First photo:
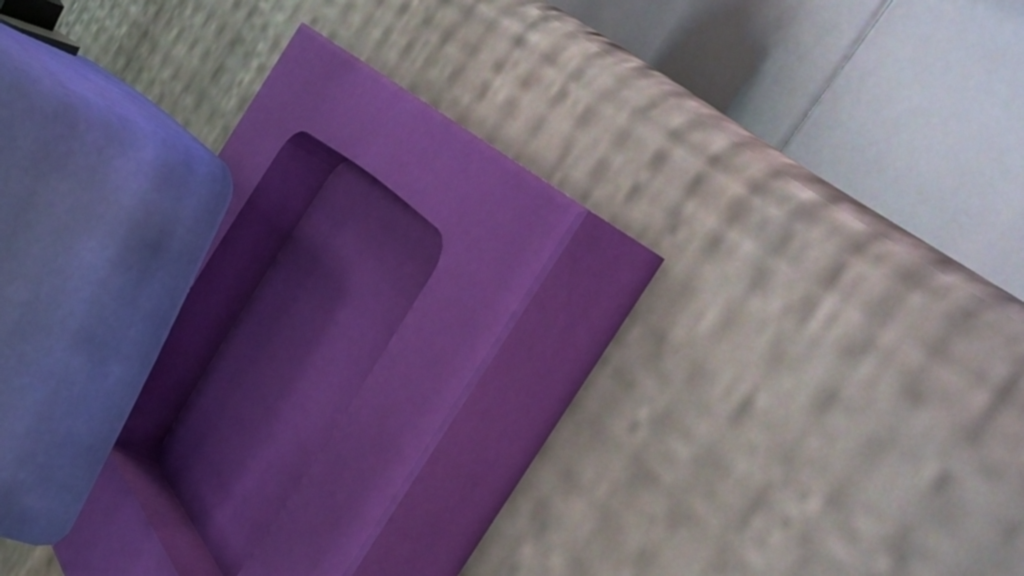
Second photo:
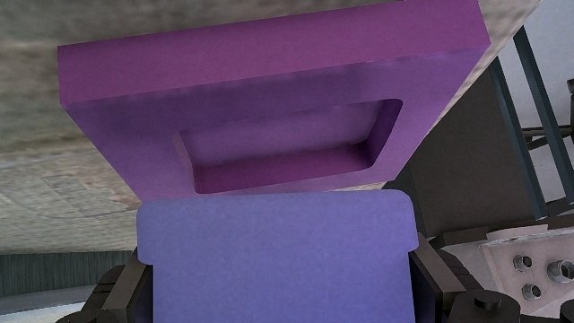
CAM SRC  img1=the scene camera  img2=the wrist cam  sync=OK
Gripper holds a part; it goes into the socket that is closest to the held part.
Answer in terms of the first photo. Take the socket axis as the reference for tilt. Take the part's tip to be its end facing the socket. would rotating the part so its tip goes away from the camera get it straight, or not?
no
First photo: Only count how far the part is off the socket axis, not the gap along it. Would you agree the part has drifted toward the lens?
No
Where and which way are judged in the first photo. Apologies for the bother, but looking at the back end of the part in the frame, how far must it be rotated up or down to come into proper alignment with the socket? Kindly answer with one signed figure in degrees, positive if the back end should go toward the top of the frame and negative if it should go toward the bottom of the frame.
+8°
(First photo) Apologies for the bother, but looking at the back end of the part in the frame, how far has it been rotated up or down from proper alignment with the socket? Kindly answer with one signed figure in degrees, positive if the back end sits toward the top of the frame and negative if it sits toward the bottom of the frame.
-8°
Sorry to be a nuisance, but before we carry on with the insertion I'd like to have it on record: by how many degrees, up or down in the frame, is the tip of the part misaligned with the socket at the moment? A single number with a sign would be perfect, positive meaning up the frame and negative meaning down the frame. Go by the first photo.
+8°
